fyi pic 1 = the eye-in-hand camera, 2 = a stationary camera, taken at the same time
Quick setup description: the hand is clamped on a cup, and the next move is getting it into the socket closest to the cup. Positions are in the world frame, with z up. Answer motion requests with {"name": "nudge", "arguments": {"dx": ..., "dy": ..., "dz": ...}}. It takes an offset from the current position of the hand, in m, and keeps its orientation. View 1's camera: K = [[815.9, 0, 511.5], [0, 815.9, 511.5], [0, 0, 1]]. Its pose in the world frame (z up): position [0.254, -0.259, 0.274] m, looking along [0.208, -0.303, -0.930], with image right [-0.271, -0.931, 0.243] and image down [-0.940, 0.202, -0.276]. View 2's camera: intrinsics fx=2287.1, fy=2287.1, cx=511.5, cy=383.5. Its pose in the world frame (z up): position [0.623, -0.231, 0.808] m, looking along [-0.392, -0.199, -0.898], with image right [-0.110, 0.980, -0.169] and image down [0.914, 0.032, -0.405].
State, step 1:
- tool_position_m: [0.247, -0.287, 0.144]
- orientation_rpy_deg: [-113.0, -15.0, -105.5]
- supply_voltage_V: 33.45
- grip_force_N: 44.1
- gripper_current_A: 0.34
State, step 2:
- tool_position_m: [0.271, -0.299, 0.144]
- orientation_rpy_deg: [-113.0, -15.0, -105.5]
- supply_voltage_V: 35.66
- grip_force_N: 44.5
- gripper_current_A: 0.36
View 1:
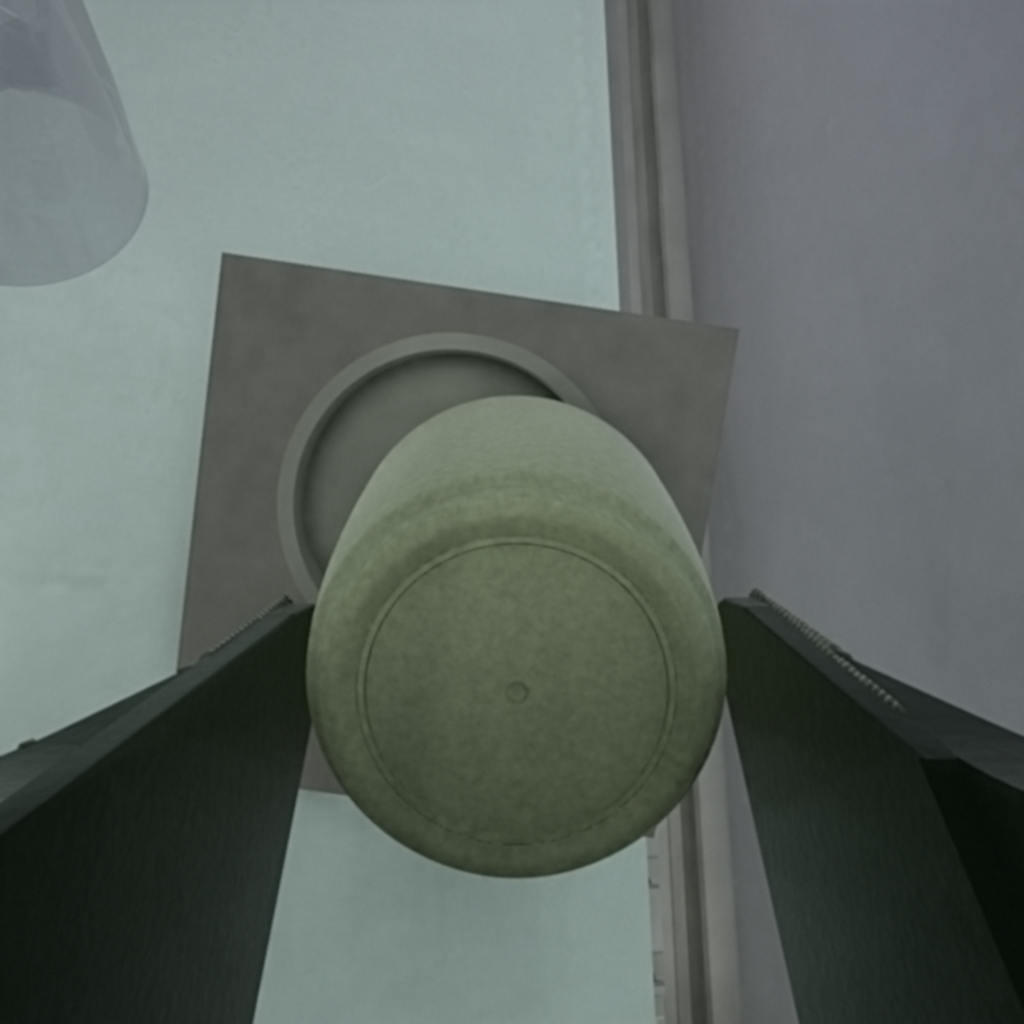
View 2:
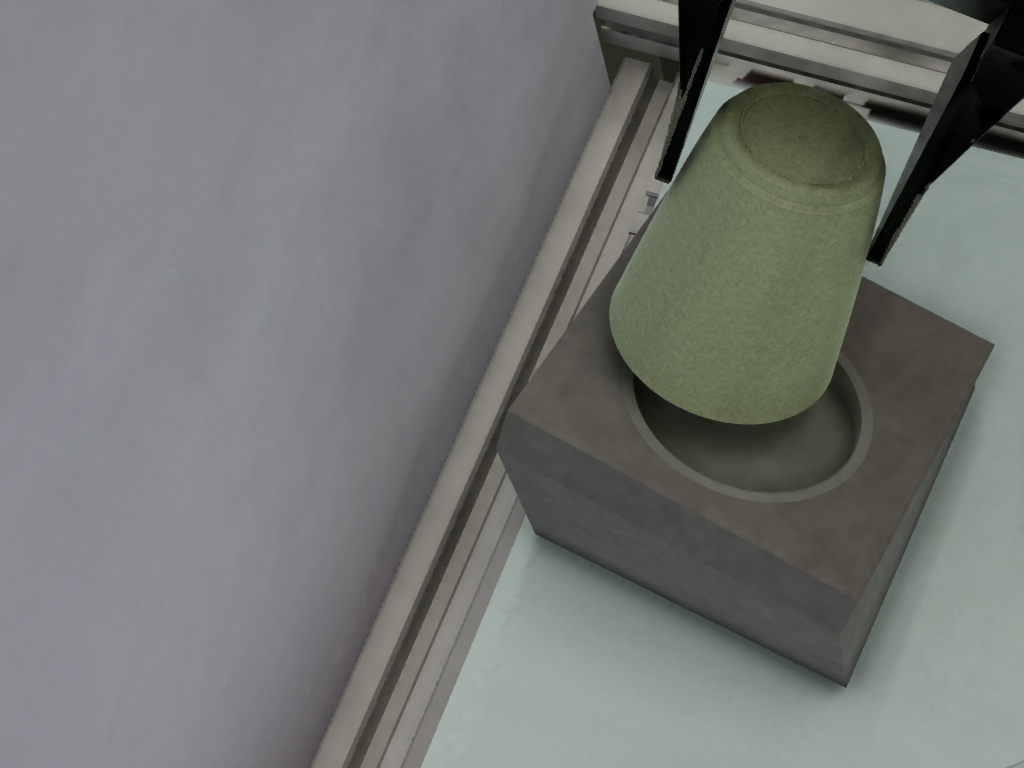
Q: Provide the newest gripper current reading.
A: 0.36 A
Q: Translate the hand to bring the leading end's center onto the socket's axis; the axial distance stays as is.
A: {"name": "nudge", "arguments": {"dx": 0.016, "dy": 0.013, "dz": 0.000}}
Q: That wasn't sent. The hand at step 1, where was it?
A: [0.247, -0.287, 0.144]
